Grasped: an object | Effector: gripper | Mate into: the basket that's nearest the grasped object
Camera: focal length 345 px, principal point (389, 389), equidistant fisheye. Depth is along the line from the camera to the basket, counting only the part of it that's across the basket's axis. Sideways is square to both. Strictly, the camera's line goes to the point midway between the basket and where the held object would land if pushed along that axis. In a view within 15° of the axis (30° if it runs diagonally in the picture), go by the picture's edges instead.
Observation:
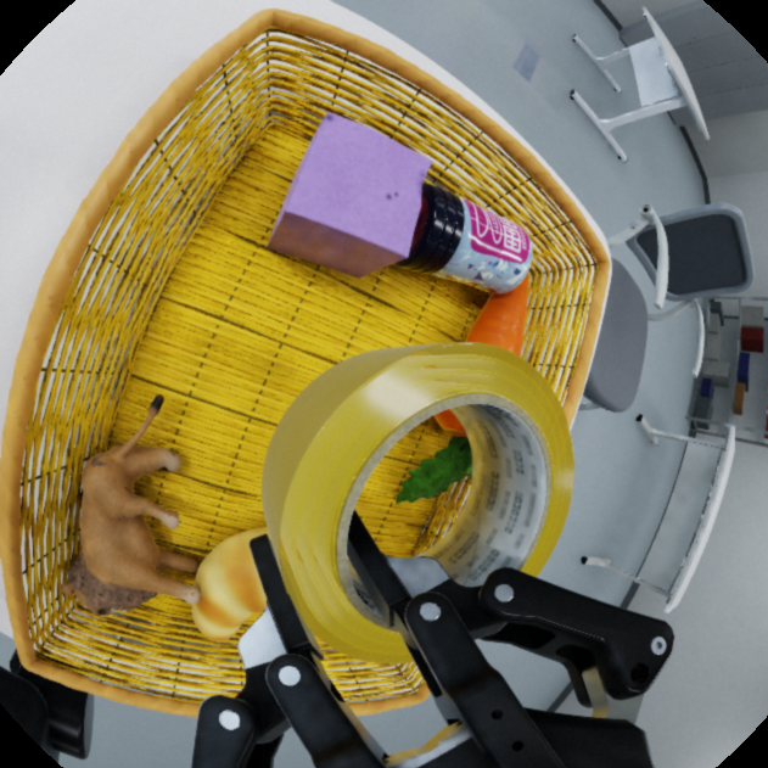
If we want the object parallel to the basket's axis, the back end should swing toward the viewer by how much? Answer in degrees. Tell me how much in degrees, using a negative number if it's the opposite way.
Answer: -3
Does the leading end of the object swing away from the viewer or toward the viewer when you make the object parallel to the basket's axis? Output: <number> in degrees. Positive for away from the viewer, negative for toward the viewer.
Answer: -3
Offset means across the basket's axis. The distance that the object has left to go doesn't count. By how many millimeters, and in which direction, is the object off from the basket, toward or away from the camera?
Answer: 18.9 mm away from the camera
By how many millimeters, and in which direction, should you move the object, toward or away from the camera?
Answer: 18.9 mm toward the camera
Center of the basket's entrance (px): (361, 446)
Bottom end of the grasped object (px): (399, 484)
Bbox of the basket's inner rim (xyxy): [30, 1, 607, 704]
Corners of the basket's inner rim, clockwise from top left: (293, 1), (607, 257), (423, 704), (30, 665)
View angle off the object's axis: 33°
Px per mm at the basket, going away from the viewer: 2.1
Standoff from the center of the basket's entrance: 11.3 mm
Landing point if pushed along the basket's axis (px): (387, 475)
